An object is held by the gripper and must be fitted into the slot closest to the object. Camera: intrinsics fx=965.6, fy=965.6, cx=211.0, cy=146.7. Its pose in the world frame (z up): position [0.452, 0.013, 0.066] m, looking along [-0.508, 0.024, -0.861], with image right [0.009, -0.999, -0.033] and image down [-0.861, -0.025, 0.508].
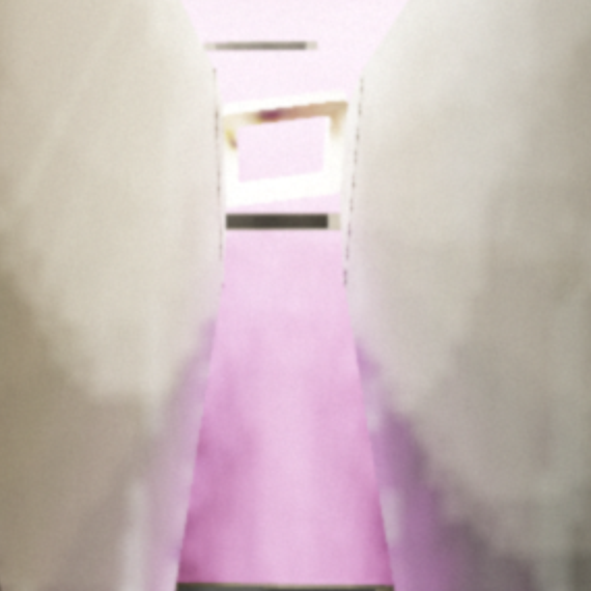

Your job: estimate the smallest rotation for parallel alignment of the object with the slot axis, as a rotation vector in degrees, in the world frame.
[0, 12, 0]
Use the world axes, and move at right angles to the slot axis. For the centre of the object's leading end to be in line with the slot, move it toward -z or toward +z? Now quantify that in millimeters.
6 mm -z
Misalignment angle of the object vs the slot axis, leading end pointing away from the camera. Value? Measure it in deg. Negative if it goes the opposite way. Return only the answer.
12
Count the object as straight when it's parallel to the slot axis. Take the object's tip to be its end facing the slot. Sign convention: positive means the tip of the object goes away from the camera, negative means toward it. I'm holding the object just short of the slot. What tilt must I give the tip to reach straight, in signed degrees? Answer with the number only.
-12
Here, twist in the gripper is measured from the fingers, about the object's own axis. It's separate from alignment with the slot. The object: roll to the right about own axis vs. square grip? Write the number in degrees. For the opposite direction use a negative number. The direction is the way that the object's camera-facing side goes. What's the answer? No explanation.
13
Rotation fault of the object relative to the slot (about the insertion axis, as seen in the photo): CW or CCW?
CCW
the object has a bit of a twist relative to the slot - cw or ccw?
ccw
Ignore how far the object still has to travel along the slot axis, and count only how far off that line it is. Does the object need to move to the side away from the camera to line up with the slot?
Yes
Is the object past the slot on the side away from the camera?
No
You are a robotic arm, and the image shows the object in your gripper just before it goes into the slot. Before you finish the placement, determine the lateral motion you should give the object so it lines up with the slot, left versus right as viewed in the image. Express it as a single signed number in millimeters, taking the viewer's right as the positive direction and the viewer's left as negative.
-2 mm
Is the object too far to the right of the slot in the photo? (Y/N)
Y
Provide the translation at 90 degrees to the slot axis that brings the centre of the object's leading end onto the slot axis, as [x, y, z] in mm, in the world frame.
[0.0, 1.5, -5.6]
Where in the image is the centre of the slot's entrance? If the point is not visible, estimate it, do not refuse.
(265, 221)
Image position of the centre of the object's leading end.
(281, 194)
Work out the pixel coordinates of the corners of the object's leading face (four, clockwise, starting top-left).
(219, 197), (339, 181), (343, 191), (221, 208)
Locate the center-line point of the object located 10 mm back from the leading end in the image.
(283, 126)
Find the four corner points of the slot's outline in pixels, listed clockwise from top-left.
(203, 214), (328, 214), (330, 228), (202, 228)
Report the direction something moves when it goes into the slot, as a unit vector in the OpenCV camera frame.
[0.02, 0.86, 0.51]
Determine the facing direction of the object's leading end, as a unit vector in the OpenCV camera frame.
[0.03, 0.74, 0.67]
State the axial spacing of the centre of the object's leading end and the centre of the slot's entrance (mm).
7
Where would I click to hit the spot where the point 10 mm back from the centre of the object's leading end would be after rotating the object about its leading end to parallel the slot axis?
(282, 115)
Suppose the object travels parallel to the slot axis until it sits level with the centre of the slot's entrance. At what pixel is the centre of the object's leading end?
(280, 249)
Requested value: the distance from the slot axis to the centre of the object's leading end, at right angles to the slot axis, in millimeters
6
